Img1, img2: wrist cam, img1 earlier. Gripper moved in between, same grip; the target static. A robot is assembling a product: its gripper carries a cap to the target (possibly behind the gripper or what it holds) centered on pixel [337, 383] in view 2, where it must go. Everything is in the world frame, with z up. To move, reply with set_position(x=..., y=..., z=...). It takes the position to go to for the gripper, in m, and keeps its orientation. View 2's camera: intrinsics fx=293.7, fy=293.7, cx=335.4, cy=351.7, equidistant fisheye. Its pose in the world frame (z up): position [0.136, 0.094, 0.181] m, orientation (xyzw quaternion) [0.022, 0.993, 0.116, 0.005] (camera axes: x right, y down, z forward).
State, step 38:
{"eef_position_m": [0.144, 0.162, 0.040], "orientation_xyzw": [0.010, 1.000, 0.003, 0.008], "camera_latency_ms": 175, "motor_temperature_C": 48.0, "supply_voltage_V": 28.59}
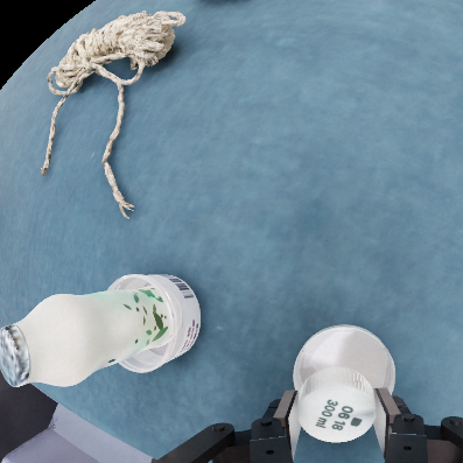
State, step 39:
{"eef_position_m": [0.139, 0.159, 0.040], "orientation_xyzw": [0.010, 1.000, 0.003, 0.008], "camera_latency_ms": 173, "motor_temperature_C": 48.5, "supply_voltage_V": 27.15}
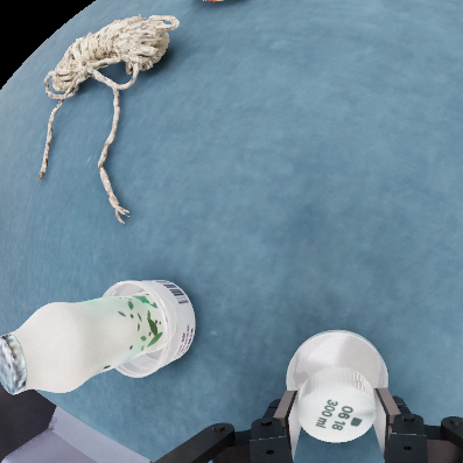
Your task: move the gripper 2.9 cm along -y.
set_position(x=0.139, y=0.130, z=0.040)

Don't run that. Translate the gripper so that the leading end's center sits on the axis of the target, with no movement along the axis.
set_position(x=0.138, y=0.156, z=0.040)
